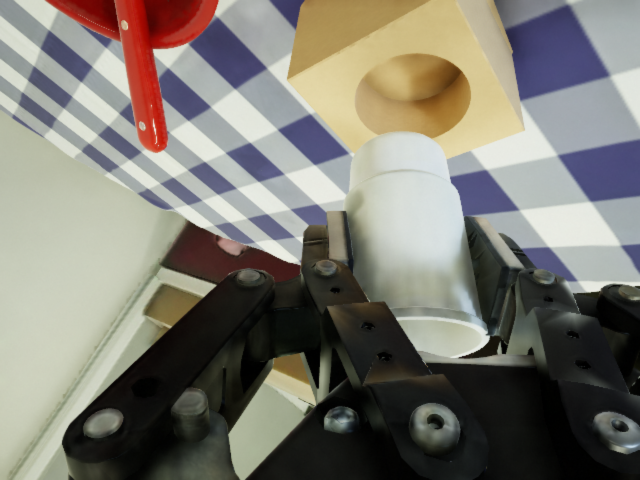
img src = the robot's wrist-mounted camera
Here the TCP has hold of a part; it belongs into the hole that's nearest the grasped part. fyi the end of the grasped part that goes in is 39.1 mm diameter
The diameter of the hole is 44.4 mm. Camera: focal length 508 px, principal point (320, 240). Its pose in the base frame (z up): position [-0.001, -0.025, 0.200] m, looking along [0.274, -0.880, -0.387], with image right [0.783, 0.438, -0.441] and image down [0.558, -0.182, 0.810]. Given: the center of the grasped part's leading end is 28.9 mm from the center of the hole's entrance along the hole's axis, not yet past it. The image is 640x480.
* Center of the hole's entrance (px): (411, 101)
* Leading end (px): (397, 155)
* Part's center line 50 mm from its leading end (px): (405, 283)
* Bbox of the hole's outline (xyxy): [354, 53, 470, 142]
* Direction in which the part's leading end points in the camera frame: [0.02, -0.88, 0.48]
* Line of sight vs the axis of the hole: 42.0°
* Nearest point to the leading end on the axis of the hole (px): (412, 157)
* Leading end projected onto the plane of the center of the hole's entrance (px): (397, 99)
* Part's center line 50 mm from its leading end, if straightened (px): (395, 278)

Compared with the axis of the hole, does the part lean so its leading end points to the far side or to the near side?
Near side

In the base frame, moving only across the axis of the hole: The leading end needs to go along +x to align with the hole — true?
Yes

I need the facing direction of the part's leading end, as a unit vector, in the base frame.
[-0.34, -0.25, -0.90]

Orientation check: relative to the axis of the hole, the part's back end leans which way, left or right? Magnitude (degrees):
Right, 3.6°

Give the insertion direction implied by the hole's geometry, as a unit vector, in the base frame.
[-0.25, -0.28, -0.93]

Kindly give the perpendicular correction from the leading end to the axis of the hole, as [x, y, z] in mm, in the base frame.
[4.7, 2.0, -1.9]

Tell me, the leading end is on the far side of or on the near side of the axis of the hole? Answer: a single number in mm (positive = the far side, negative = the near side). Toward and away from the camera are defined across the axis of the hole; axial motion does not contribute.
-1

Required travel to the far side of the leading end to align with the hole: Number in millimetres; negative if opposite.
1
